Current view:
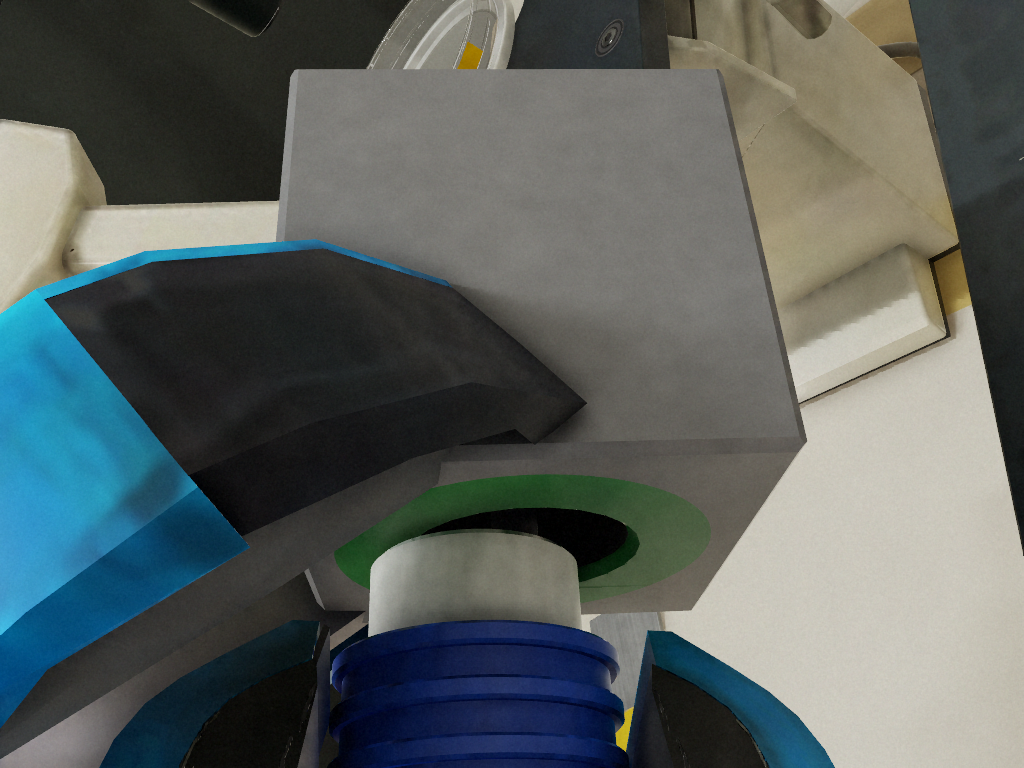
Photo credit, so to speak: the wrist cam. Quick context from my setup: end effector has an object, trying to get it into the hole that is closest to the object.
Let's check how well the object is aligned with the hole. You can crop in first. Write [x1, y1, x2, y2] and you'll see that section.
[150, 198, 720, 768]
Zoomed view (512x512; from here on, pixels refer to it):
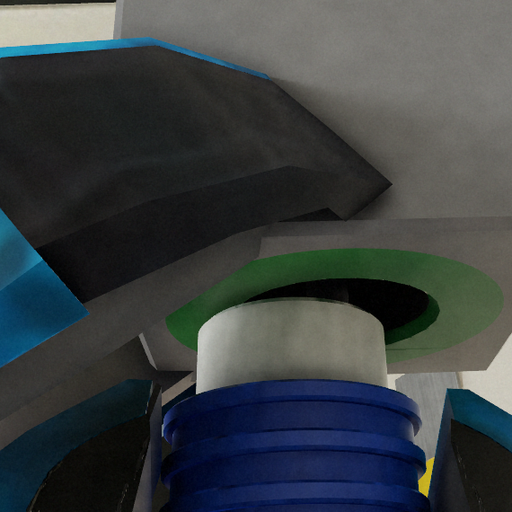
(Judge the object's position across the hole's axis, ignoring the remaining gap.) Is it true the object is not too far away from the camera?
No
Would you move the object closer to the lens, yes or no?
Yes
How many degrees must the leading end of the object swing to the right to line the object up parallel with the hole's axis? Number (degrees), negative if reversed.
-1
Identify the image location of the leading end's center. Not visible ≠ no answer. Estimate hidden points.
(291, 330)
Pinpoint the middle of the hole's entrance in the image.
(334, 318)
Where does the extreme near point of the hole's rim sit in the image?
(334, 279)
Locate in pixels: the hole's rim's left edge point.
(233, 324)
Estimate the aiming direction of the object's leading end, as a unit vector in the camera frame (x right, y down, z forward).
[-0.04, -0.86, 0.52]
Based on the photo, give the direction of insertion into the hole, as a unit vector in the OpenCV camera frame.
[-0.06, -0.86, 0.50]
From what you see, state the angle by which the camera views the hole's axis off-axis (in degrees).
70
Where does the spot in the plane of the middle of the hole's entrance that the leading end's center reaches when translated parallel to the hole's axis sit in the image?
(291, 323)
